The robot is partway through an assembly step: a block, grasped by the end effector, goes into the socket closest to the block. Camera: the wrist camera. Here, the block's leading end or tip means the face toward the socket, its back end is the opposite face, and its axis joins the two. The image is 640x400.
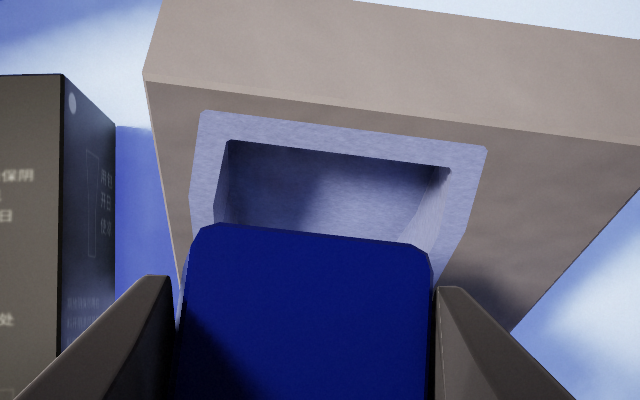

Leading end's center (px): (298, 267)
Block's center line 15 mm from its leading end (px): (288, 374)
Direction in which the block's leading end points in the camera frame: [0.09, -0.96, 0.26]
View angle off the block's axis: 80.5 degrees
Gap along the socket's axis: 9 mm
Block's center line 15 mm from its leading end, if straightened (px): (287, 368)
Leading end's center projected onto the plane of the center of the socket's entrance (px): (305, 211)
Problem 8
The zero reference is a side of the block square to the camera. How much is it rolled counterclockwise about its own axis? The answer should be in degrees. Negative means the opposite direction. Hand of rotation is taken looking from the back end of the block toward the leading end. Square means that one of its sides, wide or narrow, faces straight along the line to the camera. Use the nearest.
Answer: -3.6
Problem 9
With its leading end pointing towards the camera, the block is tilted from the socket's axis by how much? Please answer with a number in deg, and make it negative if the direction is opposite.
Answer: 16.5
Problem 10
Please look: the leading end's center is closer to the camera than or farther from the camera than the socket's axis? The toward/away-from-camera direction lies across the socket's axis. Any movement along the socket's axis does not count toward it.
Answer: Closer
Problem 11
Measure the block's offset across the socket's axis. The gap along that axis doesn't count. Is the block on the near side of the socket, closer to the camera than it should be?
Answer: Yes
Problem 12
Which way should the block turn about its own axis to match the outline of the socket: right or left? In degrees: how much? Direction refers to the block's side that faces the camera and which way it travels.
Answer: Left, 2.2 degrees
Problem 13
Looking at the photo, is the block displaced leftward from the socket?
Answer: Yes
